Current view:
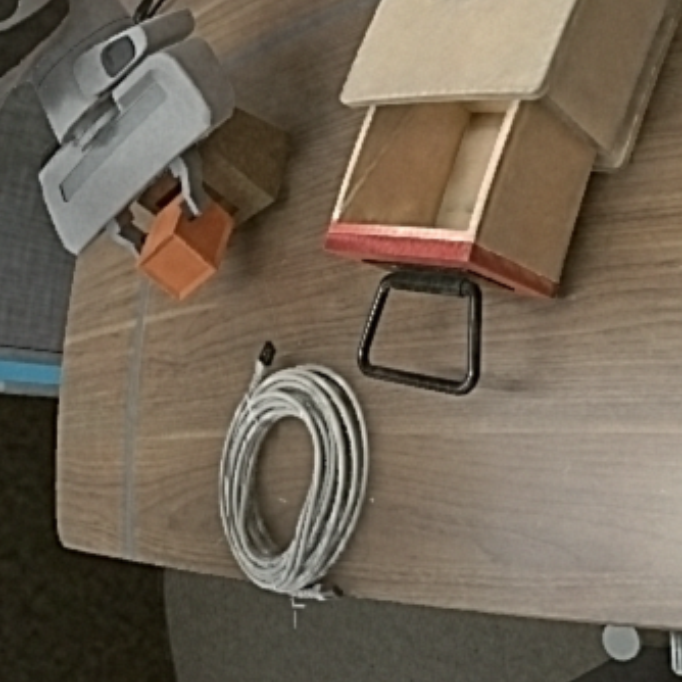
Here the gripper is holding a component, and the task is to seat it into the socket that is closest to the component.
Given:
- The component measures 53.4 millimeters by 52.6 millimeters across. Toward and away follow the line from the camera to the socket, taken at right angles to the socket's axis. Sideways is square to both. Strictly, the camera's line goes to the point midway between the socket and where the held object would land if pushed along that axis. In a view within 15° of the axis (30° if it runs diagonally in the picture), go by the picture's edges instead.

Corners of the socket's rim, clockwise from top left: (154, 204), (192, 171), (239, 209), (200, 237)
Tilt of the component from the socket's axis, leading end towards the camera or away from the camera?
Away
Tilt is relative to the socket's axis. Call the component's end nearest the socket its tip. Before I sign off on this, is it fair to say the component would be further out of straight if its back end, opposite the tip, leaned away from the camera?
No
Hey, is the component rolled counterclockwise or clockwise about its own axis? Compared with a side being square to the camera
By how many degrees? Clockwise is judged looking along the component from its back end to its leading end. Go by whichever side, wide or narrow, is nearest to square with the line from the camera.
23.9 degrees clockwise
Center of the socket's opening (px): (196, 206)
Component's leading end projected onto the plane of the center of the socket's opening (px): (198, 206)
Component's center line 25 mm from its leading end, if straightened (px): (186, 243)
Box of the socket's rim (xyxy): [154, 171, 239, 237]
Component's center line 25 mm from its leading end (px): (186, 240)
